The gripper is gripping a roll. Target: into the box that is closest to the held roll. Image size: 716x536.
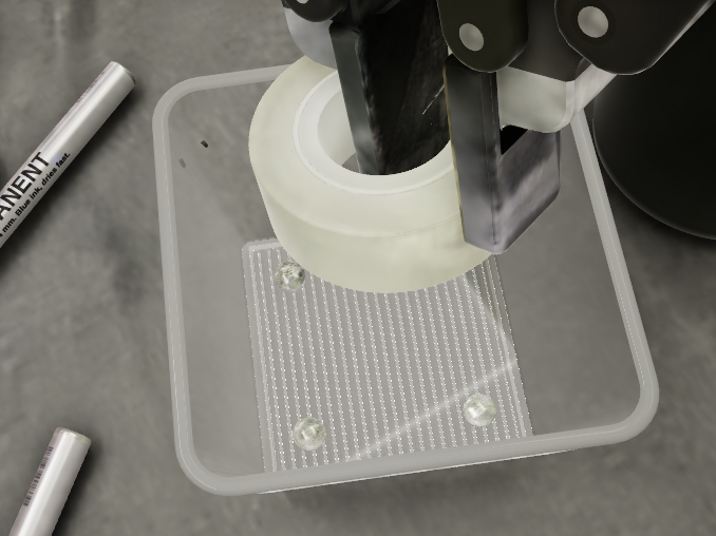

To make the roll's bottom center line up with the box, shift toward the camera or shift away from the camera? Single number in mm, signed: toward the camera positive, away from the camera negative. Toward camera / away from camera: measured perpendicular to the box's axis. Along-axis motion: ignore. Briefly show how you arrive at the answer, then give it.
Bottom at (399, 188), box at (387, 242)
Gap along the axis ≈ 17.5 mm
Pushed straight in, it lands at (396, 224)
Its miss has a component of 18.2 px away from the camera
Scale that way ≈ 4.08 px/mm
Offset = 18.2 / 4.08 = 4.5 mm
Answer: 4.5
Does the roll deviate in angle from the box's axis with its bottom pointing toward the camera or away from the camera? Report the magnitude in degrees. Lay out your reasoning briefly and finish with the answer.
If it were straight, the roll would be seen about 27° from end-on
It's seen about 40° from end-on
Its tail end leans 40 - 27 = 13° away from the camera, so its bottom points toward the camera
Answer: Toward, 13°
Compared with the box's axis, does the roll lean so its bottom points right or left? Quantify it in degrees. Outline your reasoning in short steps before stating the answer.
Bottom at (399, 188)
10 mm back along its center line: (395, 155)
If it were straight, that would be at (401, 164)
The difference has a component of 7.0 px left
At about 5.15 px/mm, that's 7.0 / 5.15 = 1.4 mm
Its tail end leans asin(1.4 / 10) = 8° that way, so its bottom points right
Answer: Right, 8°
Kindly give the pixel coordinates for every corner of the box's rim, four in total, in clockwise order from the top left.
(163, 92), (550, 38), (653, 420), (194, 484)
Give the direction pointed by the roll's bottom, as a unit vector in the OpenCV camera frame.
[0.16, 0.53, 0.83]
